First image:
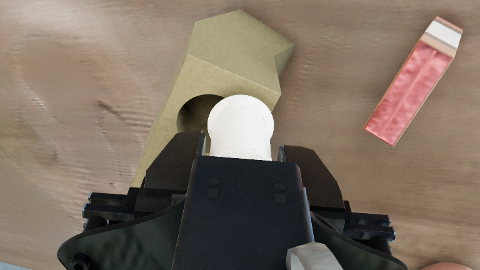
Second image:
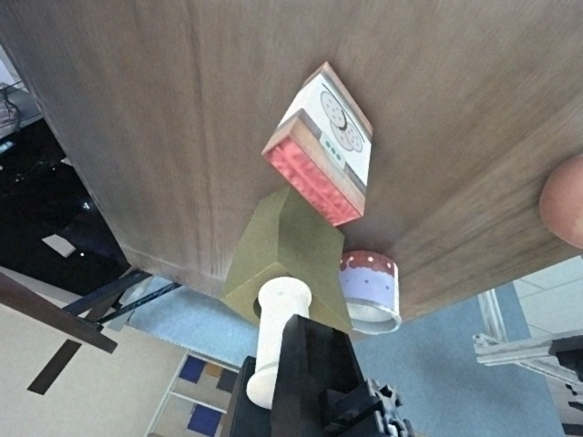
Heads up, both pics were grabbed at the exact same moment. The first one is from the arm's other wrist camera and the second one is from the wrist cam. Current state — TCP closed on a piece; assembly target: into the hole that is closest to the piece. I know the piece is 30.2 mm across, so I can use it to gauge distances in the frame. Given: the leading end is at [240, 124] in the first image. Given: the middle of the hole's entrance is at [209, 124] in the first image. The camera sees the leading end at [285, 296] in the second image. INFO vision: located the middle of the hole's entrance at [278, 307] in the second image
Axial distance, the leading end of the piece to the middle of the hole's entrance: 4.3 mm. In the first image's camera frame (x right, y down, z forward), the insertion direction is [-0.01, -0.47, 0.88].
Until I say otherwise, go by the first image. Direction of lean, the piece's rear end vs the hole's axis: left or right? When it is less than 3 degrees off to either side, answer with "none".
none
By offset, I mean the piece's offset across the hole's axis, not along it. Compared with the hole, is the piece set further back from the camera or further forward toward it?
Further forward
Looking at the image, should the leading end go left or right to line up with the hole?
left
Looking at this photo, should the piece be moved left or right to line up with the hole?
It should be moved left.
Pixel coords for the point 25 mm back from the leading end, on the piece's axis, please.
[240, 152]
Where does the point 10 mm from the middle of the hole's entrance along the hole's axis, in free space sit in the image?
[208, 134]
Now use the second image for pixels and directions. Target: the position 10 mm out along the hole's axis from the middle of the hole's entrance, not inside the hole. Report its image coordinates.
[277, 321]
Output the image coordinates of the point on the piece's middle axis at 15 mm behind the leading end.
[285, 318]
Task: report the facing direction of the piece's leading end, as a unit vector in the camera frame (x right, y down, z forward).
[-0.02, -0.49, 0.87]
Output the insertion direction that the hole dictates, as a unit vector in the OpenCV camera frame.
[-0.02, -0.48, 0.88]
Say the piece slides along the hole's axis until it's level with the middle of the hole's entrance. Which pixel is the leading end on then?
[285, 290]
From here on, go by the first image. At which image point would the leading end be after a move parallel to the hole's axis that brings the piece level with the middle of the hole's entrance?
[240, 120]
